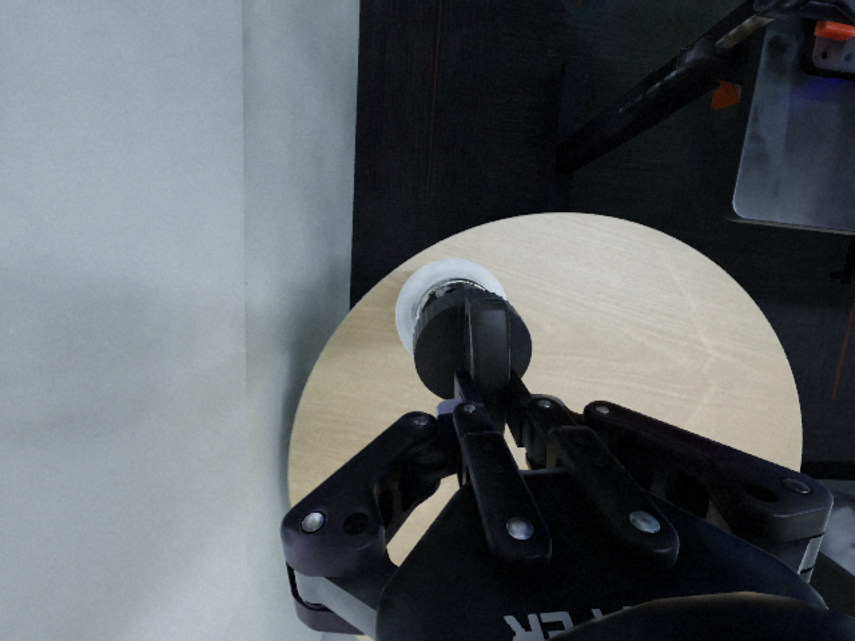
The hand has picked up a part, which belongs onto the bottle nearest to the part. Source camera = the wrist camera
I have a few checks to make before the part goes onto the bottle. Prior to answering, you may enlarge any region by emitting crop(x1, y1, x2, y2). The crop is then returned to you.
crop(330, 210, 560, 440)
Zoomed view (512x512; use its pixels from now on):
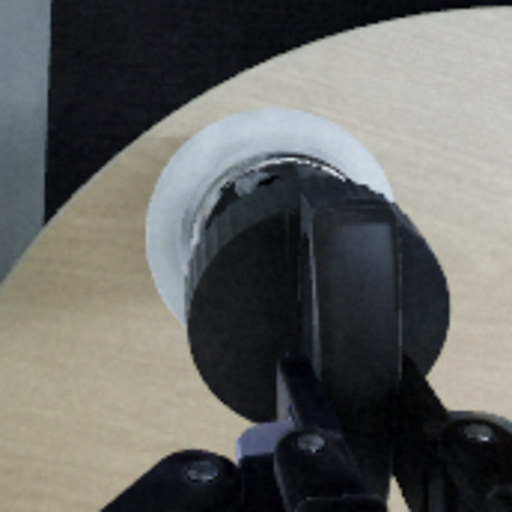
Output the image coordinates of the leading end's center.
(306, 289)
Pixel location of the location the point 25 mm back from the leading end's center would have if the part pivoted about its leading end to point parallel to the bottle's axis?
(322, 308)
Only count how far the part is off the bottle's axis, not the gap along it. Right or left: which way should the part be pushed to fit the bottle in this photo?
It should be pushed to the left.
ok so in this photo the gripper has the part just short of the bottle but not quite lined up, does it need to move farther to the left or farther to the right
farther to the left
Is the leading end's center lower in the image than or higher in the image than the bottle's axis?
lower
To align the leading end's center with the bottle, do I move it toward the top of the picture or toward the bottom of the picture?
up
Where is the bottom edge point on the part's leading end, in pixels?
(299, 392)
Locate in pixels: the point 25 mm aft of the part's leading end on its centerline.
(323, 335)
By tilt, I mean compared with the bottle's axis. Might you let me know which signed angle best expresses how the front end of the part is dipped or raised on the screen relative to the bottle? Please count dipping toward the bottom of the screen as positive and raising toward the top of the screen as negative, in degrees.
-17°
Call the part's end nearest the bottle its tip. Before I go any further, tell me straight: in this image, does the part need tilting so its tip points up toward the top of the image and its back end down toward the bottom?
No
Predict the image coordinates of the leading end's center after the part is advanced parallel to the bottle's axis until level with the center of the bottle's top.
(296, 277)
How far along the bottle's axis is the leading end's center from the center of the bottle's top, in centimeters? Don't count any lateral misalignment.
Unclear when looking along the axis: about 0.40 to 2.80 cm. A side view would help.
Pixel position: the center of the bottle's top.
(287, 251)
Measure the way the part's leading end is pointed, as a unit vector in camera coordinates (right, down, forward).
[-0.06, -0.41, 0.91]
